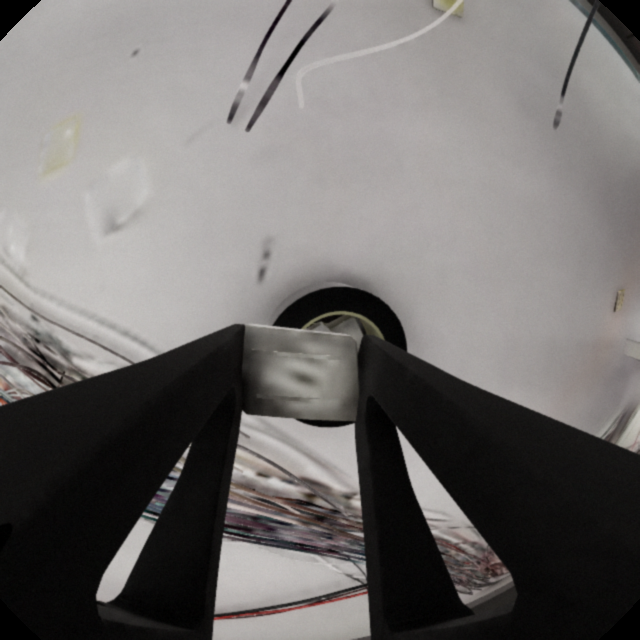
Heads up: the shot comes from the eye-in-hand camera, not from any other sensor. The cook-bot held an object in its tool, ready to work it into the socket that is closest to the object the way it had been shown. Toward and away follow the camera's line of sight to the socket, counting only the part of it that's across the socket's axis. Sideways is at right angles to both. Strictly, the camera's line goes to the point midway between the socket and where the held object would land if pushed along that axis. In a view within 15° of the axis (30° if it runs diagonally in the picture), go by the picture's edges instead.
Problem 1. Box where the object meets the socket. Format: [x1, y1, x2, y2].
[140, 140, 460, 460]
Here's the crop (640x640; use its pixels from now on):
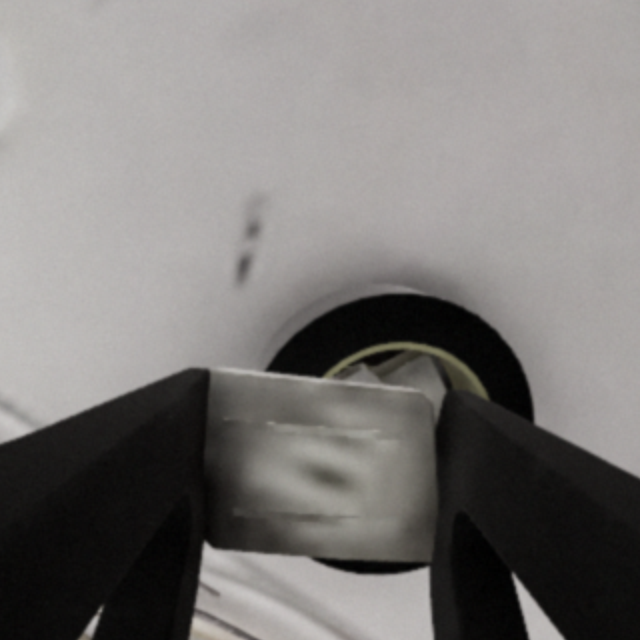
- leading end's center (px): (322, 458)
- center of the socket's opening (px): (398, 446)
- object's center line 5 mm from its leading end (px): (323, 466)
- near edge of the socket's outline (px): (352, 361)
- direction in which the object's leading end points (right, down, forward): [-0.09, -0.02, 1.00]
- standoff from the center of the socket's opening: 32.1 mm
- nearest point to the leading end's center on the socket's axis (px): (453, 525)
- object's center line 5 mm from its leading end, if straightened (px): (327, 473)
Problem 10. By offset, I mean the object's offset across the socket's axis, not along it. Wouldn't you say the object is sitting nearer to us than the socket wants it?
Yes
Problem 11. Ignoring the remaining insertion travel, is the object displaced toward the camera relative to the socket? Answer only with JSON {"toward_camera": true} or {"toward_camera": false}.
{"toward_camera": true}
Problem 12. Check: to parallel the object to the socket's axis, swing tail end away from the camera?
yes
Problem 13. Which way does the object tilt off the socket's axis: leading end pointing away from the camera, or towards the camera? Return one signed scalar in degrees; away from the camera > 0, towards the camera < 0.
12
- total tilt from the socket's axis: 12 deg
